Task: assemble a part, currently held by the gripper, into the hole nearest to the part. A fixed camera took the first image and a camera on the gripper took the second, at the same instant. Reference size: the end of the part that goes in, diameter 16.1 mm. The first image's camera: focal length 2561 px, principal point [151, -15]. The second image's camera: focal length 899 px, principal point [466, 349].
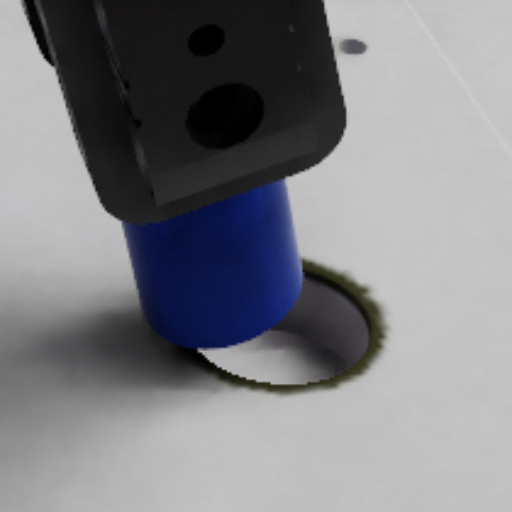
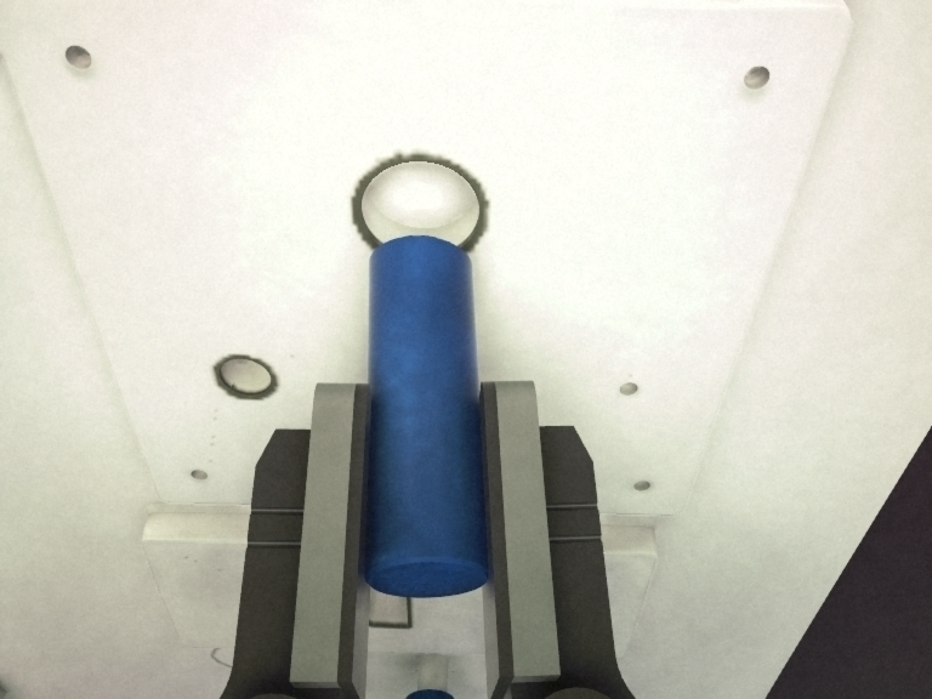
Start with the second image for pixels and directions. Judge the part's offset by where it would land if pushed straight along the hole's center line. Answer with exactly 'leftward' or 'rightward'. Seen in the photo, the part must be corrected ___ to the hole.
leftward

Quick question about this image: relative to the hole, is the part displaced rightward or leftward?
It's displaced rightward.

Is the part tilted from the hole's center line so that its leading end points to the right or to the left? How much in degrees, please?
Left, 4 deg

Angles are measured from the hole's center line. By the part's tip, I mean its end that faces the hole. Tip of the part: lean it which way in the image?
Right

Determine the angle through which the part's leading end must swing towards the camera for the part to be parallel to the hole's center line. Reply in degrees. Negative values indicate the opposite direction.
-14

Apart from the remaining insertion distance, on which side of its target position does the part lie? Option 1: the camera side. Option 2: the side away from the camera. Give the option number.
2

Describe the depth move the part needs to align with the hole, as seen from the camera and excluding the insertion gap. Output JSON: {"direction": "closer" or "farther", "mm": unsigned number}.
{"direction": "closer", "mm": 5.9}

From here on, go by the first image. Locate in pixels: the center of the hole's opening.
[277, 321]

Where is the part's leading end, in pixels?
[223, 292]

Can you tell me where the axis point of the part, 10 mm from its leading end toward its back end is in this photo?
[207, 216]

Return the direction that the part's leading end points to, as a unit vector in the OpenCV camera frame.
[0.17, 0.77, 0.61]

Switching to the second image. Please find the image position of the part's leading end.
[420, 263]

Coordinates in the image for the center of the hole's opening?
[420, 213]

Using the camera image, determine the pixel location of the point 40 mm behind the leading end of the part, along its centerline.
[425, 512]

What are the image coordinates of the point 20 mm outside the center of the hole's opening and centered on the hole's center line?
[413, 301]

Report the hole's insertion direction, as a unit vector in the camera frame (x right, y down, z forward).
[0.01, -0.70, 0.71]

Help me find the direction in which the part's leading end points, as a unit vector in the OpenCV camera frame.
[-0.04, -0.86, 0.52]

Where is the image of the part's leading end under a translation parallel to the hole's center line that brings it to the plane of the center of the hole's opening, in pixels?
[422, 244]

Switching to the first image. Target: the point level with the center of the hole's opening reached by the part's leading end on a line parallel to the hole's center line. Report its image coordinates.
[219, 331]
